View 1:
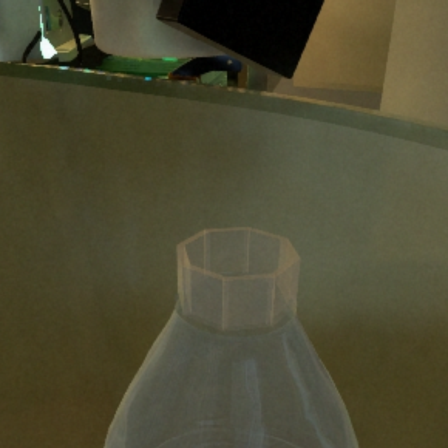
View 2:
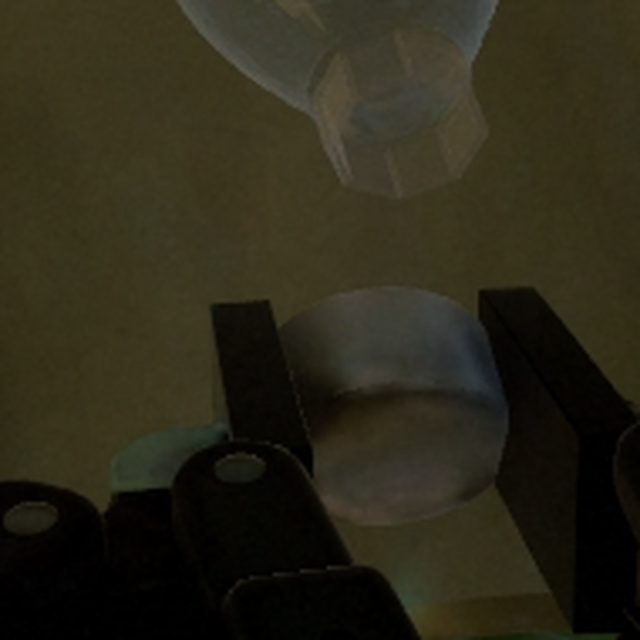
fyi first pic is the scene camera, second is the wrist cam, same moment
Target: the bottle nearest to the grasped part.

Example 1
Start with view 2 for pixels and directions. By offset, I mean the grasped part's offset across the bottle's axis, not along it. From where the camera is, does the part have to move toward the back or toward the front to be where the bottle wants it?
front

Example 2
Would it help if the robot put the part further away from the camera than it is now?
No

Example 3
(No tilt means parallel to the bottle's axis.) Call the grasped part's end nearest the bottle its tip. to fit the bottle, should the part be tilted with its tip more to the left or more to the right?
left

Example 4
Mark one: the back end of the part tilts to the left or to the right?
left
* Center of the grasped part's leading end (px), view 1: (182, 46)
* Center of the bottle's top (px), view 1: (237, 251)
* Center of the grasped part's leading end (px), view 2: (372, 360)
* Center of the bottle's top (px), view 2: (405, 139)
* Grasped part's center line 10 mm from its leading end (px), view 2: (387, 429)
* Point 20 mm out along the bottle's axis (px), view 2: (439, 242)
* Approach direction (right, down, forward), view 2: [-0.07, -0.61, 0.79]
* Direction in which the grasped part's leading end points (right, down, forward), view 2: [-0.04, -0.63, 0.78]
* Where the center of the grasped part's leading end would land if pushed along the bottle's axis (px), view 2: (325, 170)
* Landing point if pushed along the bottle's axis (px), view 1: (185, 235)

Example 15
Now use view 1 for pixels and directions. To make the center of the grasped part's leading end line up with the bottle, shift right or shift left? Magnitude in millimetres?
Right, 9.9 mm

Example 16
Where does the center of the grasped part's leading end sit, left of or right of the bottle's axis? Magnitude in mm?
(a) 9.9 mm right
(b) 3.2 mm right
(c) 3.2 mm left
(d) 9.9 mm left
d
